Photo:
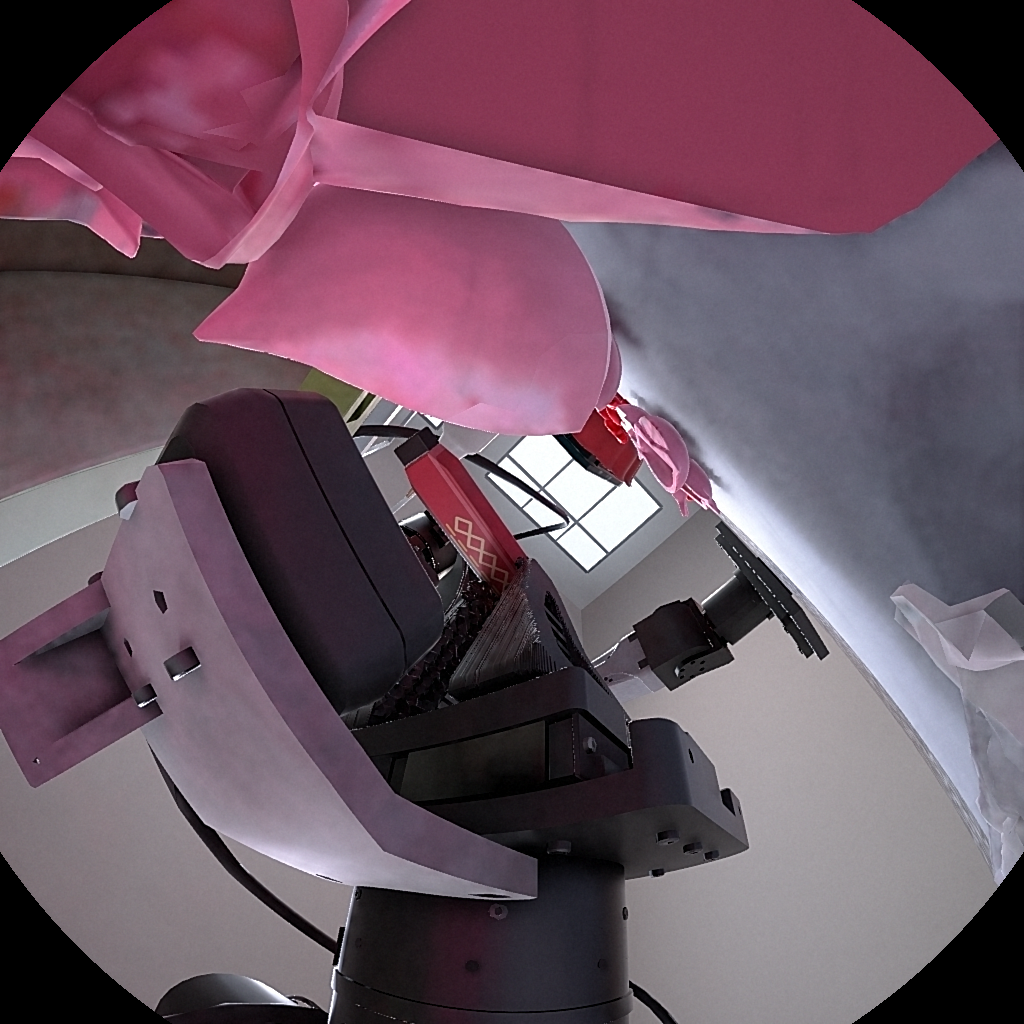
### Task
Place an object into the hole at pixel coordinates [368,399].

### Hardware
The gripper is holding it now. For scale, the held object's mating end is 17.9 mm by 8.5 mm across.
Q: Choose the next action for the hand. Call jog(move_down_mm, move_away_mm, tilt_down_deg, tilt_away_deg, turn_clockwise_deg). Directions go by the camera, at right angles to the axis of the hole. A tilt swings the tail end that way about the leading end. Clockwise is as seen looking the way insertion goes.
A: jog(-0.1, -12.3, -12, -7, 20)
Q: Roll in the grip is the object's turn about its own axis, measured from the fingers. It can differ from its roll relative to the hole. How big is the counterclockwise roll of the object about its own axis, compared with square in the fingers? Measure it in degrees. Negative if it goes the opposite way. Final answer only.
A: 15
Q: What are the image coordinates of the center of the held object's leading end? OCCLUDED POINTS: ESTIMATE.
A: (409, 437)
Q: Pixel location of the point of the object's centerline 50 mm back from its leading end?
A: (494, 555)
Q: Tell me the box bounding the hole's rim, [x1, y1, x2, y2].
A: [344, 375, 392, 424]
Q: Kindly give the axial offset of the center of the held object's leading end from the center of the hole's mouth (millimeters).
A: 16.0 mm
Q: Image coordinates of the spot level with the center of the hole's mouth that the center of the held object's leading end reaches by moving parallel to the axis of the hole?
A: (375, 405)
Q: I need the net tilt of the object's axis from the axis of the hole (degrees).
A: 14°
